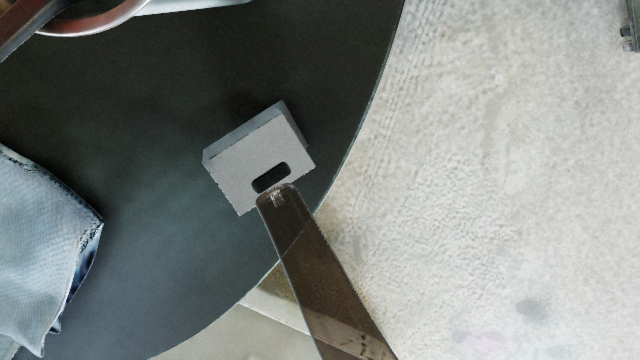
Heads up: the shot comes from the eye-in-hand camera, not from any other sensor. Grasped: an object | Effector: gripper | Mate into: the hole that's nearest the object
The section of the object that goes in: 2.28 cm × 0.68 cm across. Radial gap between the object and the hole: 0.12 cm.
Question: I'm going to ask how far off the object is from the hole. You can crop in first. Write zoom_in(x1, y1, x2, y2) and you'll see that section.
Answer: zoom_in(200, 120, 310, 230)
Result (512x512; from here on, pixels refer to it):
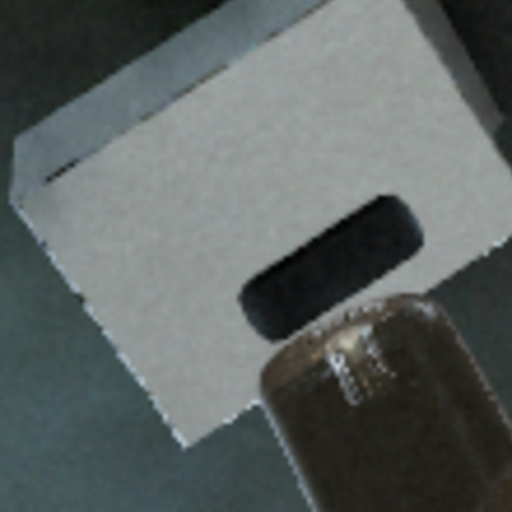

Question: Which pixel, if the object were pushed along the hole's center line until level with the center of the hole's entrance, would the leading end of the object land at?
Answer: [311, 278]

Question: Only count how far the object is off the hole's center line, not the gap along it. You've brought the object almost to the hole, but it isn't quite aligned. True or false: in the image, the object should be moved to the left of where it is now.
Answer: False

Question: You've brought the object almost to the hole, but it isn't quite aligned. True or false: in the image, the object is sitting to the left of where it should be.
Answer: True

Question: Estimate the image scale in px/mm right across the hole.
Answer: 7.8

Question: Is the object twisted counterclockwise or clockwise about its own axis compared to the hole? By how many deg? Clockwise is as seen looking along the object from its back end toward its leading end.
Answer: clockwise, 7.4°

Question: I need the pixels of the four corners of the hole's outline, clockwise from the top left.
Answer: [228, 293], [395, 184], [433, 243], [268, 351]

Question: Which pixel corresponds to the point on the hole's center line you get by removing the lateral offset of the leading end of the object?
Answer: [364, 325]

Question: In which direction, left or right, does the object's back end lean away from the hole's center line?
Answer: right

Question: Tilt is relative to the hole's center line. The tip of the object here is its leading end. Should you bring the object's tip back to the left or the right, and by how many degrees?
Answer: The right, 2.2°

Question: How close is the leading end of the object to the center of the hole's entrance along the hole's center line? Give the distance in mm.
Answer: Hard to tell when looking along the axis: roughly 17 to 48 mm. A side view would help.

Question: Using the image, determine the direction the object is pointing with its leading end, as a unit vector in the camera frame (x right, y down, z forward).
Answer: [-0.25, -0.28, 0.93]

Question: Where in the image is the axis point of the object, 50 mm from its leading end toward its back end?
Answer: [427, 498]

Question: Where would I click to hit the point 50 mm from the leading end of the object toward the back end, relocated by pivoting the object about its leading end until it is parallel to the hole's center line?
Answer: [407, 460]

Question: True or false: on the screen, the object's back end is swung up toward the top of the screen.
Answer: False

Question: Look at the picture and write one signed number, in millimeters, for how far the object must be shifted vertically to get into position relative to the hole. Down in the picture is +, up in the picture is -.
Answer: -1 mm

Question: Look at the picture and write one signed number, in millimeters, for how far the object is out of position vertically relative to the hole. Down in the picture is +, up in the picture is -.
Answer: +1 mm

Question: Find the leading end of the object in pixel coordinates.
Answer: [341, 336]

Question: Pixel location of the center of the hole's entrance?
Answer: [331, 268]
